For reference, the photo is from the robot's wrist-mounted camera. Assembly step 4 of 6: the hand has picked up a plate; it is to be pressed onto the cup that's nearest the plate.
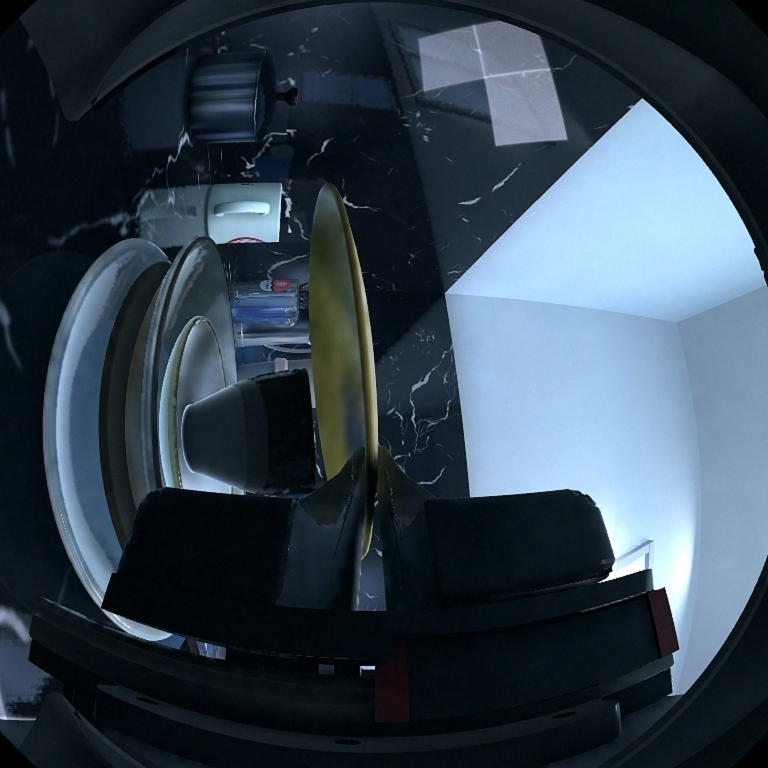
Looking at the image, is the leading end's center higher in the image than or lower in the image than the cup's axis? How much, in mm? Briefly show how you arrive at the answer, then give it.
Leading end at (324, 372), cup at (309, 432)
Gap along the axis ≈ 11.8 mm
Pushed straight on, it lands at (305, 373)
Its miss has a component of 59.5 px up in the image
Scale that way ≈ 1.64 px/mm
Offset = 59.5 / 1.64 = 36.3 mm
Answer: Higher, 36.3 mm
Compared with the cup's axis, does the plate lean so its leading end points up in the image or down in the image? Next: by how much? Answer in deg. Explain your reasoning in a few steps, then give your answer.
Leading end at (324, 372)
10 mm back along its center line: (340, 371)
If it were straight, that would be at (340, 372)
The difference has a component of 0.8 px up in the image
At about 1.59 px/mm, that's 0.8 / 1.59 = 0.5 mm
Its back end leans asin(0.5 / 10) = 3° that way, so its leading end points down in the image
Answer: Down, 3 deg
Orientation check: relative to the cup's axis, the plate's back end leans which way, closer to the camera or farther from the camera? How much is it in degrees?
Closer, 1 deg
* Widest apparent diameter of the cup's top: 130 px
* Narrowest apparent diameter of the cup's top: 8 px
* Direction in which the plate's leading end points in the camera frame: [-0.96, 0.09, -0.26]
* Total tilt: 3 deg
